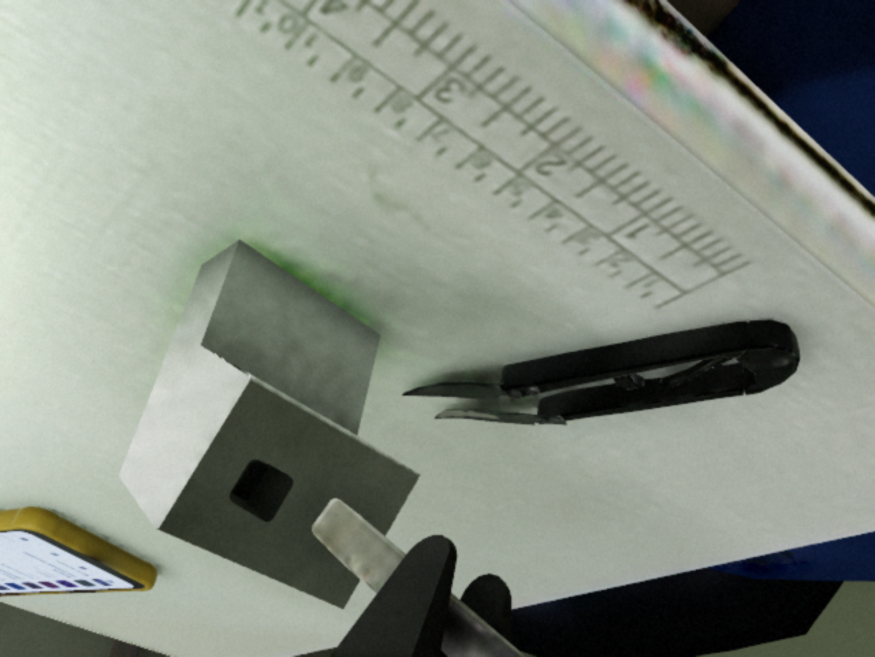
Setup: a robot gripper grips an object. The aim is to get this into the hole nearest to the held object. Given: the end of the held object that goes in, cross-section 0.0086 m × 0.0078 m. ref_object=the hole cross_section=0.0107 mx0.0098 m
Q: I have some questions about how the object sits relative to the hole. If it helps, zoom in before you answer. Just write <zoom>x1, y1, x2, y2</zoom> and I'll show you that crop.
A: <zoom>140, 390, 370, 620</zoom>
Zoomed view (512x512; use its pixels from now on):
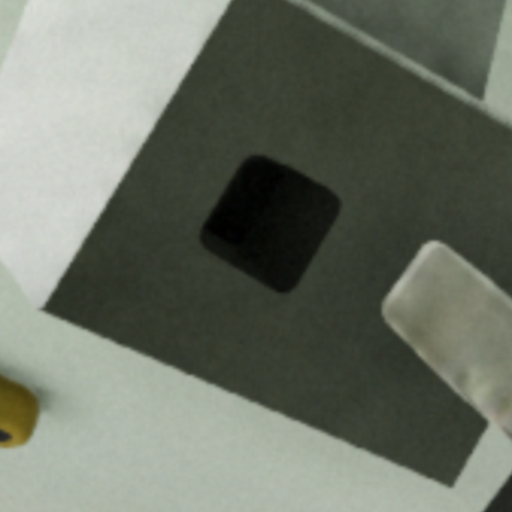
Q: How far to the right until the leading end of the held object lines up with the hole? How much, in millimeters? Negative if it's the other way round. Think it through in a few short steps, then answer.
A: Leading end at [413, 280], hole at [270, 223]
Gap along the axis ≈ 14.8 mm
Pushed straight in, it lands at [343, 220]
Its miss has a component of 73.7 px to the right
Scale that way ≈ 11.23 px/mm
Offset = 73.7 / 11.23 = 6.6 mm
=> -6.6
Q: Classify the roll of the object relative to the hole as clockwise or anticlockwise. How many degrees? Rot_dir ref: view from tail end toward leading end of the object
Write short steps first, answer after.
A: Across its leading end, its midline runs from [384, 319] to [441, 241]
Matched to the hole, that would run from [389, 321] to [437, 239]
So it's rolled about 7° clockwise
=> 7 degrees clockwise
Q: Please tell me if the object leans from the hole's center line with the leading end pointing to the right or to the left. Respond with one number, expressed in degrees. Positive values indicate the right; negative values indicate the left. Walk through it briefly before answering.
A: Leading end at [413, 280]
10 mm back along its center line: [465, 326]
If it were straight, that would be at [467, 326]
The difference has a component of 2.0 px to the left
At about 12.2 px/mm, that's 2.0 / 12.2 = 0.2 mm
Its tail end leans asin(0.2 / 10) = 1° that way, so its leading end points to the right
=> 1
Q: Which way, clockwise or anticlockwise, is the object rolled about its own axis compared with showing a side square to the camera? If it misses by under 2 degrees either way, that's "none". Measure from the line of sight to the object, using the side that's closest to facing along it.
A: anticlockwise
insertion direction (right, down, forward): [-0.52, -0.17, 0.84]
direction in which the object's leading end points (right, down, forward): [-0.51, -0.17, 0.85]
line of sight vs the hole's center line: 29 degrees
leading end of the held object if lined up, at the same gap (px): [336, 285]
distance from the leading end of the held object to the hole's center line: 6.7 mm
